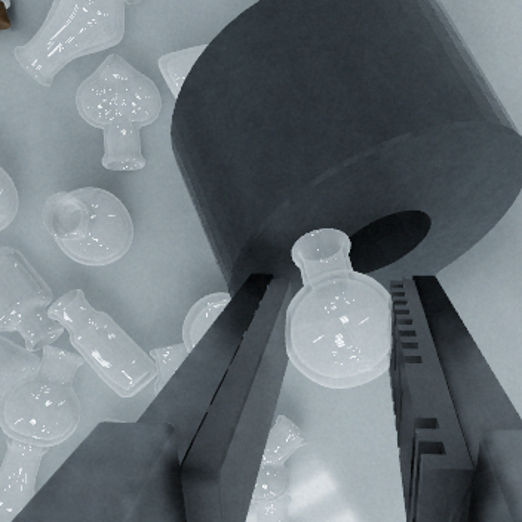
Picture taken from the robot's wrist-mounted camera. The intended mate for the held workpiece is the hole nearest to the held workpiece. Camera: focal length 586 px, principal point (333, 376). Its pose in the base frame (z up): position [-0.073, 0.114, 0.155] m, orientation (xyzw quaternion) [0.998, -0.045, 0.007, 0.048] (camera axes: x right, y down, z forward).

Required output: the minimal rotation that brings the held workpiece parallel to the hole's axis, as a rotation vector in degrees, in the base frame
[5, 5, 8]
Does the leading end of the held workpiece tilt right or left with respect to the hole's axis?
Right
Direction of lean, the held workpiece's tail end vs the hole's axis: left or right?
Left
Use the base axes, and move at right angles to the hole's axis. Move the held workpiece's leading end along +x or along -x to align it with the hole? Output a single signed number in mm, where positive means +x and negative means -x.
12
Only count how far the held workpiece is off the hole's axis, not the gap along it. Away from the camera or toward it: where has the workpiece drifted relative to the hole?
Toward it
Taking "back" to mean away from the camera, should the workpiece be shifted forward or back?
back
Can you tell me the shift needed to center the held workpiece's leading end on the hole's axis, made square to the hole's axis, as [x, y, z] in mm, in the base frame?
[11.8, -0.3, -11.3]
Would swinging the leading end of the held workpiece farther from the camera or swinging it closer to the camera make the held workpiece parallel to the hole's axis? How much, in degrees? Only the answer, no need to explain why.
Closer, 7 degrees
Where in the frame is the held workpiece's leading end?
(319, 245)
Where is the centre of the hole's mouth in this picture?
(381, 245)
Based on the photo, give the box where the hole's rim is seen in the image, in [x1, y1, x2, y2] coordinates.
[331, 210, 430, 275]
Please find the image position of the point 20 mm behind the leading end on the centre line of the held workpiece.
(348, 353)
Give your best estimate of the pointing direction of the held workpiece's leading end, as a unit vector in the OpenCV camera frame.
[-0.23, -0.91, 0.35]
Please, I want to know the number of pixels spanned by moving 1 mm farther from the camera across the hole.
2.3
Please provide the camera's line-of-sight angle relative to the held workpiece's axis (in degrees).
57 degrees
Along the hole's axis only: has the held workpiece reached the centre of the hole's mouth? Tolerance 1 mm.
Yes
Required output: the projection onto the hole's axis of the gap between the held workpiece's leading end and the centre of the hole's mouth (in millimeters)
1 mm
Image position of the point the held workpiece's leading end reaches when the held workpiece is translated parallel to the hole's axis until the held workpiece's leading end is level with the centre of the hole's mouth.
(317, 240)
